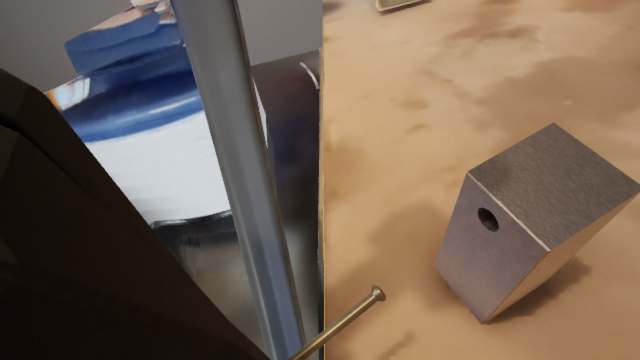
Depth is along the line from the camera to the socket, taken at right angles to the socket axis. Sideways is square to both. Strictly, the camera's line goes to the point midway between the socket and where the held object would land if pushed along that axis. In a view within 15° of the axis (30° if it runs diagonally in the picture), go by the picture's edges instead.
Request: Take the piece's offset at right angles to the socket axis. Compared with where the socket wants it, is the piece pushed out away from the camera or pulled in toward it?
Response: Pushed out

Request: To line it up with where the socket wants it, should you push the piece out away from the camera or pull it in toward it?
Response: Pull in

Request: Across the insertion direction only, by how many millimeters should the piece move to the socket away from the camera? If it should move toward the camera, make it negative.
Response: -2 mm

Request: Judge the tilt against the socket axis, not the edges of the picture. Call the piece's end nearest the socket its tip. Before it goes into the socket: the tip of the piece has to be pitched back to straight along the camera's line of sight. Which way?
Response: Away from the lens

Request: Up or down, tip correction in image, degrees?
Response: Down 7°

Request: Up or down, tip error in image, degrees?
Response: Up 7°

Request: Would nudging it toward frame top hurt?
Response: No
